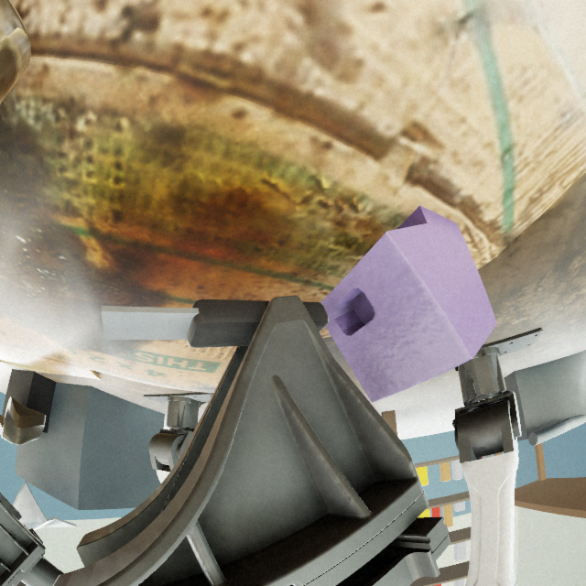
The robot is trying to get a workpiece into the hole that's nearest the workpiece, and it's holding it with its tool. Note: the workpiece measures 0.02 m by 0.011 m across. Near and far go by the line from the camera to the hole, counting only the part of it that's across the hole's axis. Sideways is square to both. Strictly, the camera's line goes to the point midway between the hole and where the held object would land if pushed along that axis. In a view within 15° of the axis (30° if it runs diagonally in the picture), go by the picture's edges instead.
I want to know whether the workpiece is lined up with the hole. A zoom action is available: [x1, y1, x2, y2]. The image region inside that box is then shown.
[150, 180, 440, 470]
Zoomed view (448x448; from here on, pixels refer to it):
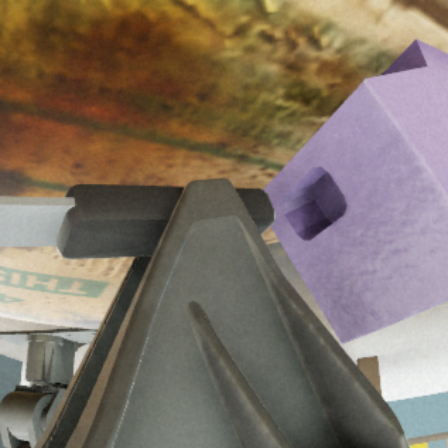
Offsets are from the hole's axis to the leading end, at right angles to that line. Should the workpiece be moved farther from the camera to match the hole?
No
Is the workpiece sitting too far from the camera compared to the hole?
Yes
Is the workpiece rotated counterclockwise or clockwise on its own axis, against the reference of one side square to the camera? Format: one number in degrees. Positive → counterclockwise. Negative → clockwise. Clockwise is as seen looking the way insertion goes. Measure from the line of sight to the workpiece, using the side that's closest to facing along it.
+30
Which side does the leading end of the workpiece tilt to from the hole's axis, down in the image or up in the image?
Down
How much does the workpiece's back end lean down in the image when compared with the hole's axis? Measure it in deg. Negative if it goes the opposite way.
-17
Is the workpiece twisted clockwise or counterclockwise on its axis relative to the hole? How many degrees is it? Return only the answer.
Counterclockwise, 5 deg
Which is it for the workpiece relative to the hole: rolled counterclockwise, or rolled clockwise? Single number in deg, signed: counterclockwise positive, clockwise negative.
+5
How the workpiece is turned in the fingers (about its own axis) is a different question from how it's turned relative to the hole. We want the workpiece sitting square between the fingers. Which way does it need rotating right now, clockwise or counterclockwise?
It needs rotating clockwise, by 6°.
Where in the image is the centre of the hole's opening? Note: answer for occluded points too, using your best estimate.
(311, 205)
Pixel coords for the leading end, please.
(258, 220)
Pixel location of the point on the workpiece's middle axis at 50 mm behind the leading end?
(85, 223)
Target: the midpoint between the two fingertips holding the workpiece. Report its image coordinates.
(185, 203)
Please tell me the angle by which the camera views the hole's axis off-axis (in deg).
46 deg
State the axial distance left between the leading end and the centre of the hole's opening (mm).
12.6 mm
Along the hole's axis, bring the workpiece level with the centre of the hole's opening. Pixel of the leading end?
(289, 206)
